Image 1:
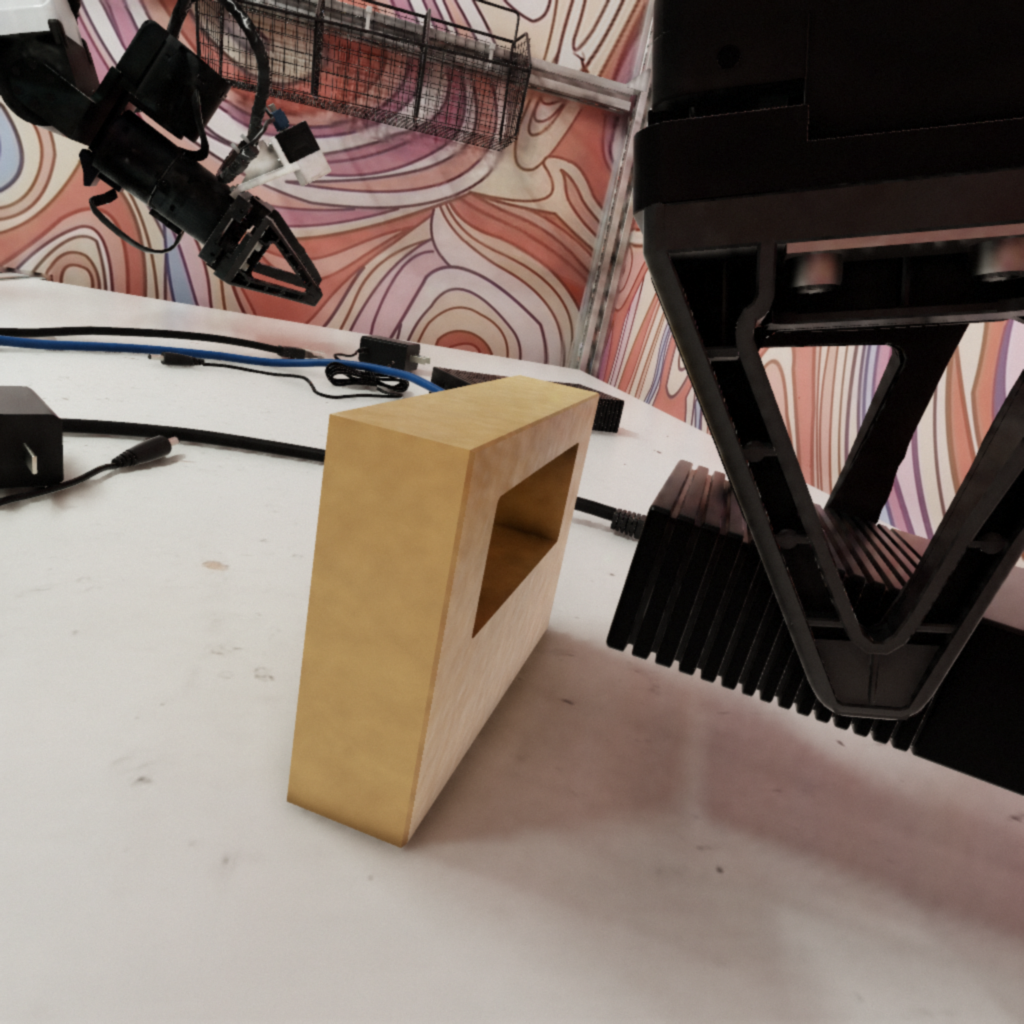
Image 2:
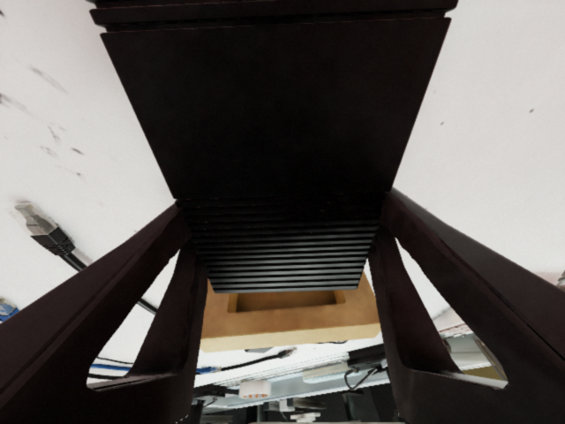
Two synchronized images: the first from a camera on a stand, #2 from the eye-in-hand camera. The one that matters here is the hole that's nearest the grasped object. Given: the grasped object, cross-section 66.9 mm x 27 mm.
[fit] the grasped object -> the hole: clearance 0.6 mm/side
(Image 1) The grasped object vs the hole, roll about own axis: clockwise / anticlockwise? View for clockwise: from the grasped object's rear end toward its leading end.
Clockwise
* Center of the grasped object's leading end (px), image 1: (645, 534)
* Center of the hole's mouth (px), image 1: (534, 524)
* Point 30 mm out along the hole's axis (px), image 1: (666, 560)
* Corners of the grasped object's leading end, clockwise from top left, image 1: (677, 456), (645, 554), (599, 646), (646, 502)
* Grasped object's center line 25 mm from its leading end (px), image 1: (762, 573)
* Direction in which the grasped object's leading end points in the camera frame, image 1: [-0.92, -0.31, 0.23]
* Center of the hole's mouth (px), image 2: (285, 284)
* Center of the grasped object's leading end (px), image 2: (284, 268)
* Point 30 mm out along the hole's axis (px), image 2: (283, 255)
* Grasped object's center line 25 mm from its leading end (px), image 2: (283, 233)
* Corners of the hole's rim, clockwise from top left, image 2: (233, 269), (333, 261), (346, 303), (226, 313)
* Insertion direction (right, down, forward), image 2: [0.04, 0.76, 0.64]
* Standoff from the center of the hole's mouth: 24.3 mm
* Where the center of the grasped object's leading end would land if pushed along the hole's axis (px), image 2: (286, 291)
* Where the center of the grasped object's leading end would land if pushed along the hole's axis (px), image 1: (538, 505)
